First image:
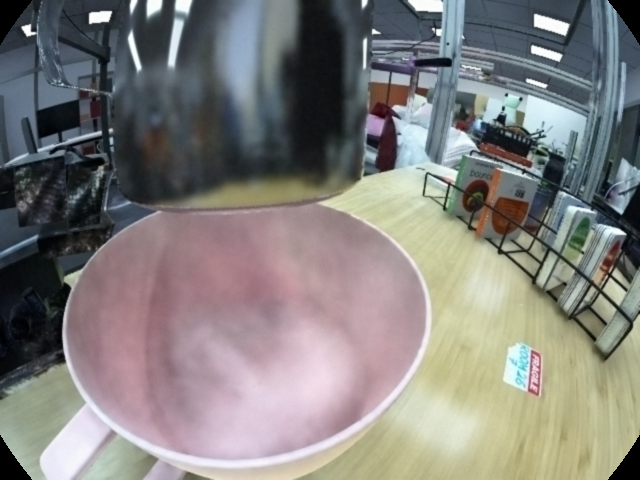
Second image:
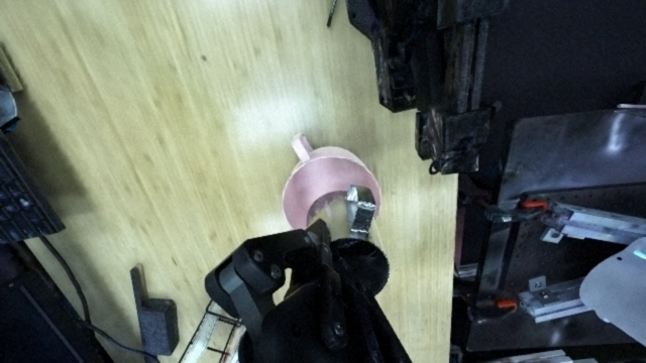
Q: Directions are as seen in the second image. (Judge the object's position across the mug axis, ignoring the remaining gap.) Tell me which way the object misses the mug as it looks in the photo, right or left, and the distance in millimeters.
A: Right, 7 millimeters
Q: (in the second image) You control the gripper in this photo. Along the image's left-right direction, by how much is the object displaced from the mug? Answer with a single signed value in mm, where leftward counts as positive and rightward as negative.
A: -7 mm
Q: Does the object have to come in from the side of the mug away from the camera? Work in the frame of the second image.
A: Yes
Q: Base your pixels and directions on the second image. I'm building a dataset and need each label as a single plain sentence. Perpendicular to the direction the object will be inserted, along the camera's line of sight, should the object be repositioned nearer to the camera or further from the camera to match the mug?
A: It should be repositioned nearer to the camera.
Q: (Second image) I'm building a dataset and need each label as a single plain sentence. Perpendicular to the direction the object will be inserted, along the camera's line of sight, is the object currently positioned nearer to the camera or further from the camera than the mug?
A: It is positioned further from the camera.
